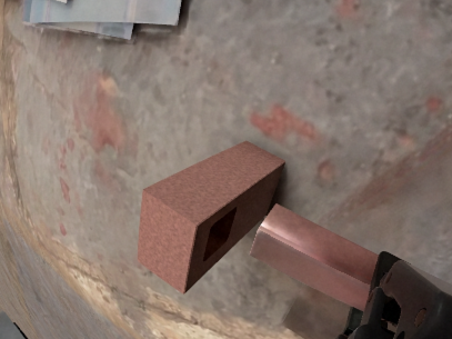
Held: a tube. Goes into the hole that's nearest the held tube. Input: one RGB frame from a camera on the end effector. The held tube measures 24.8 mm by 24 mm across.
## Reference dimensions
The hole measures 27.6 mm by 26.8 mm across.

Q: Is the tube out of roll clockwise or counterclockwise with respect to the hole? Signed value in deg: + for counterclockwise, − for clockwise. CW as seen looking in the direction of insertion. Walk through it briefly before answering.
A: Across its leading end, its midline runs from [252, 243] to [272, 215]
Matched to the hole, that would run from [253, 240] to [270, 218]
So it's rolled about 11° counterclockwise
Final answer: 11
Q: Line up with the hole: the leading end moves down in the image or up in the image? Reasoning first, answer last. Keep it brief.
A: Leading end at [262, 229], hole at [220, 234]
Gap along the axis ≈ 19.2 mm
Pushed straight in, it lands at [233, 212]
Its miss has a component of 25.5 px up in the image
Scale that way ≈ 1.8 px/mm
Offset = 25.5 / 1.8 = 14.2 mm
Final answer: down
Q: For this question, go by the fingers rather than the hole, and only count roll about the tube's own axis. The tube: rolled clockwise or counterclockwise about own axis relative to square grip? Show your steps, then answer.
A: Across its leading end, its midline runs from [252, 243] to [272, 215]
Square in the fingers, that would run from [253, 240] to [270, 218]
So it's rolled about 11° counterclockwise
Final answer: counterclockwise
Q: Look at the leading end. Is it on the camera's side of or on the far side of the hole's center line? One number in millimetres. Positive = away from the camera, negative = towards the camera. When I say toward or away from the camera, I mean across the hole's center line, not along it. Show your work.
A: Leading end at [262, 229], hole at [220, 234]
Gap along the axis ≈ 19.2 mm
Pushed straight in, it lands at [233, 212]
Its miss has a component of 1.0 px away from the camera
Scale that way ≈ 0.55 px/mm
Offset = 1.0 / 0.55 = 1.8 mm
Final answer: 1.8
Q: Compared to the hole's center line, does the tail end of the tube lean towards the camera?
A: no
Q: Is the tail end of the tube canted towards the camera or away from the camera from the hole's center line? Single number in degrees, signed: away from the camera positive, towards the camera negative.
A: 4
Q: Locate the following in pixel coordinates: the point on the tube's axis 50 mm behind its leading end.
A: [345, 271]
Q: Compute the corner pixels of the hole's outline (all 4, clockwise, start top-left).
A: [210, 226], [238, 205], [227, 240], [202, 263]
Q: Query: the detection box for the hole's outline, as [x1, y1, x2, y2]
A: [202, 205, 238, 263]
